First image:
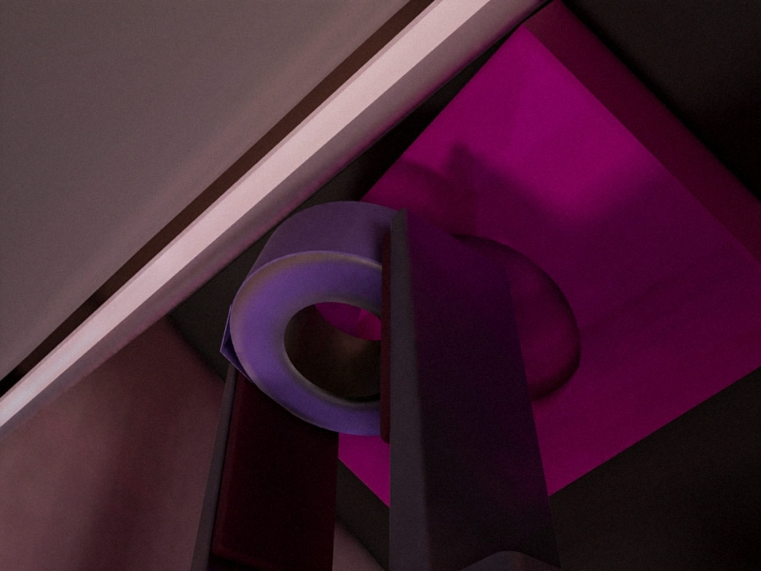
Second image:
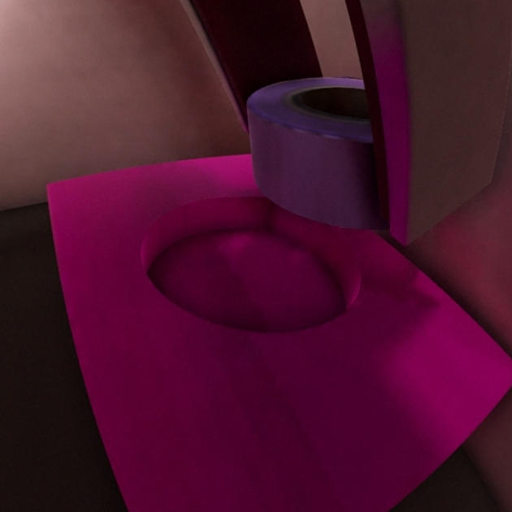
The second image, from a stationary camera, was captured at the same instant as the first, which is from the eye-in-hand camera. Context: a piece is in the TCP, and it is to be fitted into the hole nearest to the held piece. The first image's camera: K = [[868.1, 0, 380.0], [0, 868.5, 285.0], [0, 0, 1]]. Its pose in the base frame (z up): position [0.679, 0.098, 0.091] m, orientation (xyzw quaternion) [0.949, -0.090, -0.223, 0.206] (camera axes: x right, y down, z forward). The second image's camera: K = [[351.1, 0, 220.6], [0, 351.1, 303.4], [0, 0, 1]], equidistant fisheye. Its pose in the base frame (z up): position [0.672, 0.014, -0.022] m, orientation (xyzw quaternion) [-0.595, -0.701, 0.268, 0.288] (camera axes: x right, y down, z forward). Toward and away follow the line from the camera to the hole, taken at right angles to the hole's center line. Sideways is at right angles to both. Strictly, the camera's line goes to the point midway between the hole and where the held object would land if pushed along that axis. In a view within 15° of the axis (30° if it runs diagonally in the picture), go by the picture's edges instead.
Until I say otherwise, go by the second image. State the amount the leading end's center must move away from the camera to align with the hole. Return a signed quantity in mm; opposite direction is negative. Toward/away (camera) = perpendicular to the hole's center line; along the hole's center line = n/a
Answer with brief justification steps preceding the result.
The second image: leading end at (350, 169), hole at (255, 244)
The first image: leading end at (357, 296), hole at (461, 336)
Let g be the gap along the axis, d the offset away from the second image's camera, and s the offset to the right in the second image
s ≈ 16.7 mm
In the second image it looks 21.3 mm out along the axis: 0.84 g + 0.54 d - 0.07 s = 21.3
In the first image it looks -21.5 mm across the axis (right is positive): -0.85 d - 0.53 s = -21.5
Solving: g = 17.2 mm, d = 14.9 mm
So: -14.9
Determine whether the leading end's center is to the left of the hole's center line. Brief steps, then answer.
Leading end at (350, 169), hole at (255, 244)
Gap along the axis ≈ 17.2 mm
Pushed straight in, it lands at (332, 231)
Its miss has a component of 71.0 px to the right
Scale that way ≈ 4.24 px/mm
Offset = 71.0 / 4.24 = 16.7 mm
So: no
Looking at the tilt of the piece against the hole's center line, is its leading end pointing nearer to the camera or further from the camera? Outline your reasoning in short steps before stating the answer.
Leading end at (350, 169)
10 mm back along its center line: (353, 129)
If it were straight, that would be at (360, 128)
The difference has a component of 1.4 px nearer to the camera
At about 0.97 px/mm, that's 1.4 / 0.97 = 1.4 mm
Its rear end leans asin(1.4 / 10) = 8° that way, so its leading end points further from the camera
So: further
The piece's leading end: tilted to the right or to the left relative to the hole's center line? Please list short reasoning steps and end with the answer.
Leading end at (350, 169)
10 mm back along its center line: (353, 129)
If it were straight, that would be at (360, 128)
The difference has a component of 8.0 px to the left
At about 4.6 px/mm, that's 8.0 / 4.6 = 1.7 mm
Its rear end leans asin(1.7 / 10) = 10° that way, so its leading end points to the right
So: right
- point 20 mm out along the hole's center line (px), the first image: (429, 384)
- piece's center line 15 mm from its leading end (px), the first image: (337, 344)
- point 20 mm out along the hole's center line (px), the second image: (269, 159)
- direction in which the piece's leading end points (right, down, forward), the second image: [0.13, 0.65, 0.75]
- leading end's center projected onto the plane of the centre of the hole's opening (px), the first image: (389, 261)
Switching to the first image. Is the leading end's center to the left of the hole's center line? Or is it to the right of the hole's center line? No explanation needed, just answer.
left
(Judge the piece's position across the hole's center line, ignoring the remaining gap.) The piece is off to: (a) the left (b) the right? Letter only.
a
